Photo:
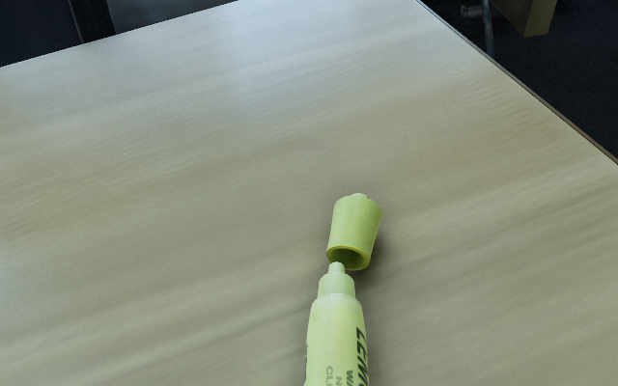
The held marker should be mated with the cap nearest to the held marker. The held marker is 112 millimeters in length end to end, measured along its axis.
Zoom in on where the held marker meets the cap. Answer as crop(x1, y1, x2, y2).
crop(280, 230, 400, 350)
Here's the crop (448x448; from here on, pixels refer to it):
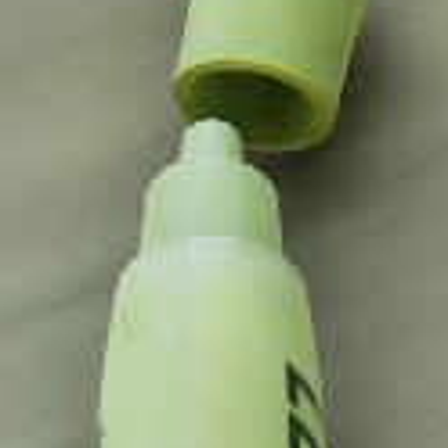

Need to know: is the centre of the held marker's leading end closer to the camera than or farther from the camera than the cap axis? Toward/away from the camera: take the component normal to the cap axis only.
closer

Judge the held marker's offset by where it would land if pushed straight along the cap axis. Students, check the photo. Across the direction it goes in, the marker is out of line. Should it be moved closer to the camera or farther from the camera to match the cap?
Farther

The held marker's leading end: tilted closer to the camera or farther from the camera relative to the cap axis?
farther

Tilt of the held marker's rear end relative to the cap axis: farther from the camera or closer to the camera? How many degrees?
11 degrees closer

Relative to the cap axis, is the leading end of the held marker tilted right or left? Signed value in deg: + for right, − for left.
-10

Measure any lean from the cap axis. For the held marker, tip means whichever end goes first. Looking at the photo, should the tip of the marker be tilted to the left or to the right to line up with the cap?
To the right.
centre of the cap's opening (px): (251, 108)
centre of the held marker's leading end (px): (211, 121)
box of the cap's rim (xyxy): [186, 69, 318, 144]
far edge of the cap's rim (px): (243, 141)
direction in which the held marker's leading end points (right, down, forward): [0.05, -0.64, 0.76]
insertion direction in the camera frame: [0.24, -0.75, 0.62]
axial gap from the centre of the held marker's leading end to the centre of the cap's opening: 3.9 mm
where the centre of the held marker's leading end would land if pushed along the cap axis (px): (220, 87)
